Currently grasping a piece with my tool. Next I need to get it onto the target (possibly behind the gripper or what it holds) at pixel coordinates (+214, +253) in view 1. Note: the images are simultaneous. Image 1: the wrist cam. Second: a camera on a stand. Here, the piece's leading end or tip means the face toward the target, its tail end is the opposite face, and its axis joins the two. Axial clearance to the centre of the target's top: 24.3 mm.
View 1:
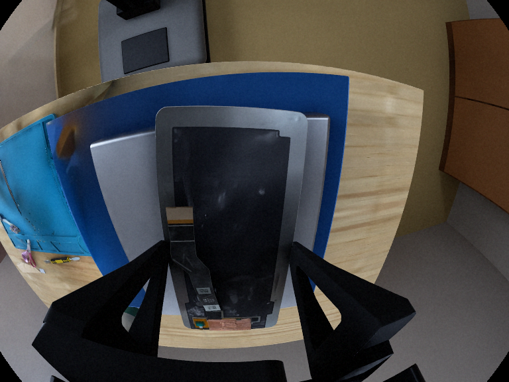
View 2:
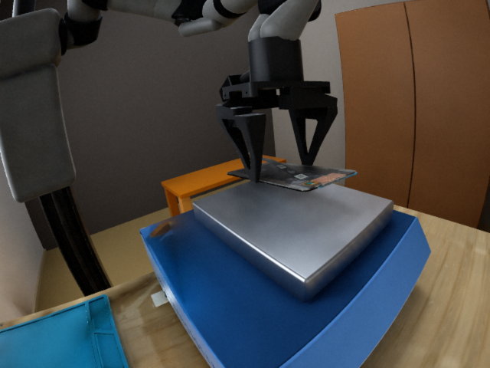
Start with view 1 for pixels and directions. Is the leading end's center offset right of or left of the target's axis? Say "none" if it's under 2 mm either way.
right

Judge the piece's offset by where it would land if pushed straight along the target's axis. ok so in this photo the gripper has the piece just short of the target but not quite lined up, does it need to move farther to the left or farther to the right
farther to the left

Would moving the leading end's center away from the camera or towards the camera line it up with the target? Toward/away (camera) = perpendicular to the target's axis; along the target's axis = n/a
away

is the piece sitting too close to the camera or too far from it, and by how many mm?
too close to the camera, 24.0 mm

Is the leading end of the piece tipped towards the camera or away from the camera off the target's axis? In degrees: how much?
7.1° away

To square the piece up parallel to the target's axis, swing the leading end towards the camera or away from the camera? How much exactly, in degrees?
7.1° towards

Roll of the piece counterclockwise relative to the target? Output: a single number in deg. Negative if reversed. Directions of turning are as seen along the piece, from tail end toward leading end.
-5.1

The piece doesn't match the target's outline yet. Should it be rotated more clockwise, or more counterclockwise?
It should be rotated more counterclockwise.
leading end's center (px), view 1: (229, 252)
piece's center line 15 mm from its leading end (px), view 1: (230, 268)
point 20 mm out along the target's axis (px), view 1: (212, 273)
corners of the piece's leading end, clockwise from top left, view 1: (157, 107), (308, 113), (275, 325), (185, 327)
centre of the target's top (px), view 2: (289, 202)
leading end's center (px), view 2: (283, 173)
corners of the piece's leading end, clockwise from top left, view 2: (225, 174), (270, 163), (359, 173), (306, 193)
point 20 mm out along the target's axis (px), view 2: (288, 184)
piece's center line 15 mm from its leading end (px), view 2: (281, 160)
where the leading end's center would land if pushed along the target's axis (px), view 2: (284, 193)
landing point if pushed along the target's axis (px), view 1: (229, 228)

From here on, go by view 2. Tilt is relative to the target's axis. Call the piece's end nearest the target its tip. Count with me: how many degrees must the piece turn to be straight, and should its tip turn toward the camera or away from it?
6.2 degrees, away from the camera.

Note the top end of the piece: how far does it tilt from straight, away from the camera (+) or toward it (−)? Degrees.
6.2°

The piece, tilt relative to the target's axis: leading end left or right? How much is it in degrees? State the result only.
3.6° right

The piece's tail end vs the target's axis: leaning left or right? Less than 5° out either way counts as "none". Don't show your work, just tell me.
none
